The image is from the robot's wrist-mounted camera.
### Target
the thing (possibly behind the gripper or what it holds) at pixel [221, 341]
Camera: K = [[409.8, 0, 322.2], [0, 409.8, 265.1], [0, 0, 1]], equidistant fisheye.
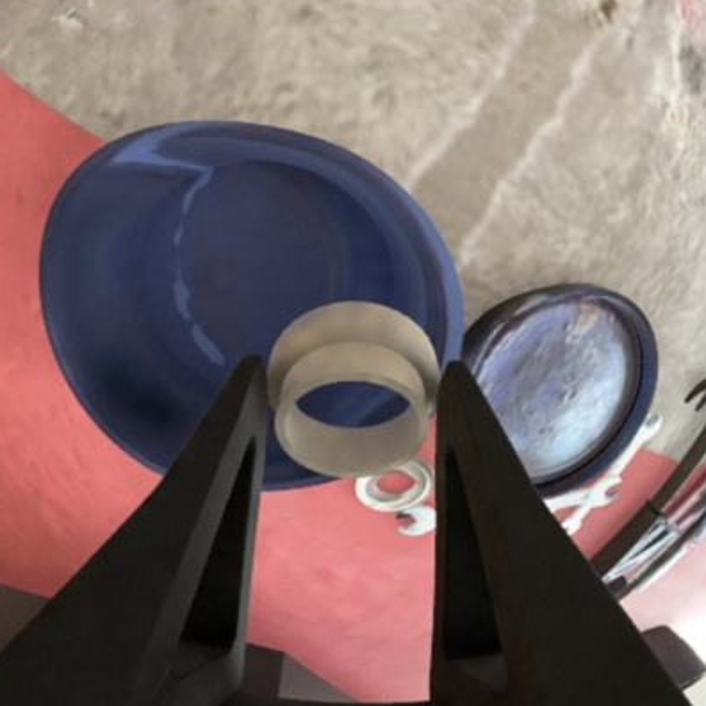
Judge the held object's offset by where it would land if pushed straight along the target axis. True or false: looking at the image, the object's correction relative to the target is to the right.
False
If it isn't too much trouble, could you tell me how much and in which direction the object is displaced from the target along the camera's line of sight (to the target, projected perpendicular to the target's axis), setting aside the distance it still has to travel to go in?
19.6 mm toward the camera
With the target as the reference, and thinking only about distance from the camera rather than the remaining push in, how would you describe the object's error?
Closer to the camera than the target
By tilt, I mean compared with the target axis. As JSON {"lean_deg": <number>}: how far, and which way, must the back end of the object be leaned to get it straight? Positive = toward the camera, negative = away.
{"lean_deg": 7}
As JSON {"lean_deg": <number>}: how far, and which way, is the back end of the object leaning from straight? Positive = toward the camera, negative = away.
{"lean_deg": -7}
